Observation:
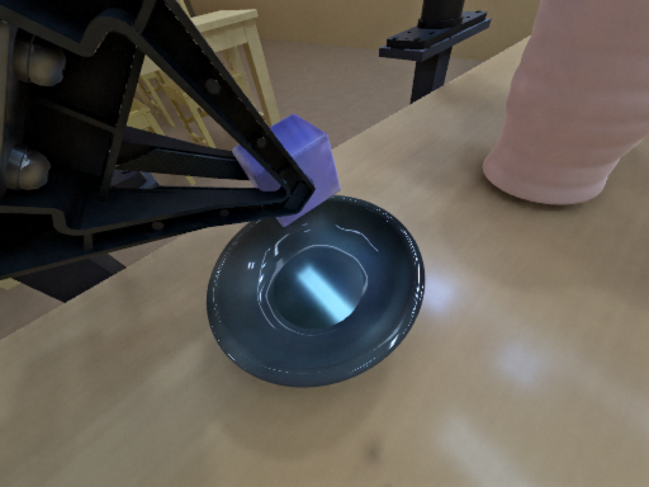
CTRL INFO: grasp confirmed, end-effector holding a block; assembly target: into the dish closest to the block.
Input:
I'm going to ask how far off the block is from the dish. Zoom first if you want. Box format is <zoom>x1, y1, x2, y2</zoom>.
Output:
<zoom>160, 120, 510, 470</zoom>
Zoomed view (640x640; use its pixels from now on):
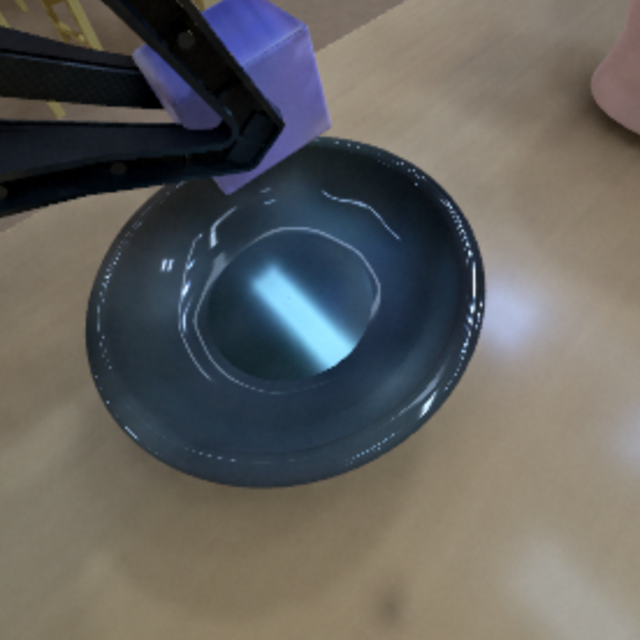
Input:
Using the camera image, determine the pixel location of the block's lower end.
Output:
[256, 135]
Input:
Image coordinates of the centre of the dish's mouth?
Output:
[276, 259]
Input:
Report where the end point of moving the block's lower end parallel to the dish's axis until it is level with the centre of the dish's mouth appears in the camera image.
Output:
[265, 170]
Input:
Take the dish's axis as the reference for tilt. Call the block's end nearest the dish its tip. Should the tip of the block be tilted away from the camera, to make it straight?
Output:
No
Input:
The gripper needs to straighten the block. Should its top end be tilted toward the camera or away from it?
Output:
away
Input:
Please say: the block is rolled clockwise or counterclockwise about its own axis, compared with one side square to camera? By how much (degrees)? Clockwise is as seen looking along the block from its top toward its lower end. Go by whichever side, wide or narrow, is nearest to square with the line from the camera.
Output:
13.6 degrees counterclockwise
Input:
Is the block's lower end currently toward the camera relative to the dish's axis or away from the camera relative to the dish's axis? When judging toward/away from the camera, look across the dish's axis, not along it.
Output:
away
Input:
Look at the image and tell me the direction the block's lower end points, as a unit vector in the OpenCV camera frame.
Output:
[0.24, 0.56, 0.80]
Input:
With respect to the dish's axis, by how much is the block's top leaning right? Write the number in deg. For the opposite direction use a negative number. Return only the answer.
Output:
-7.4
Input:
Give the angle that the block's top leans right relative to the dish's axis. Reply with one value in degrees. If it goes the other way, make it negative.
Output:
-7.4
